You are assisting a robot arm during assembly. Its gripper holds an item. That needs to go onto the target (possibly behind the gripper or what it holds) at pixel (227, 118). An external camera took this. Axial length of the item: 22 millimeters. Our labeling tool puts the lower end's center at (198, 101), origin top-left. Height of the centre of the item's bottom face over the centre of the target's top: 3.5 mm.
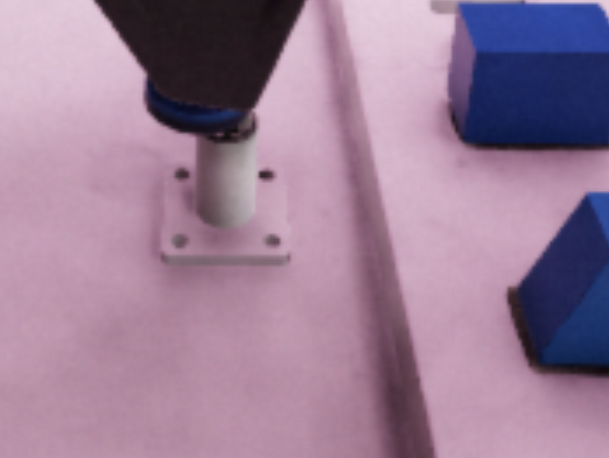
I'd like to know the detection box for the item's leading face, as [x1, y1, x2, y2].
[143, 68, 252, 137]
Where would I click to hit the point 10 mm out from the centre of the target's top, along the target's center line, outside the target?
(228, 57)
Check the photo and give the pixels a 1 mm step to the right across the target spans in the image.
7.5
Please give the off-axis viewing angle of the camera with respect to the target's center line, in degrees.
50.4 deg
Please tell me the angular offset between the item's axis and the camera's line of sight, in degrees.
52.1 deg
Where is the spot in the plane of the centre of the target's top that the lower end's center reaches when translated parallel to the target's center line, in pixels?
(197, 122)
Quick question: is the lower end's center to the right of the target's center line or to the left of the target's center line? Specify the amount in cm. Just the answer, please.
left, 0.4 cm
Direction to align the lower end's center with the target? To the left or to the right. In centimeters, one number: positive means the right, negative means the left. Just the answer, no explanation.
0.4
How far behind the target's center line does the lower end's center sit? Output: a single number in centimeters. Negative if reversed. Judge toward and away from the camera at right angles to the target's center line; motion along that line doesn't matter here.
-0.1
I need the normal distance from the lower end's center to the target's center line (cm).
0.4 cm
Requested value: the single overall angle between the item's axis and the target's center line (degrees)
2.0 deg
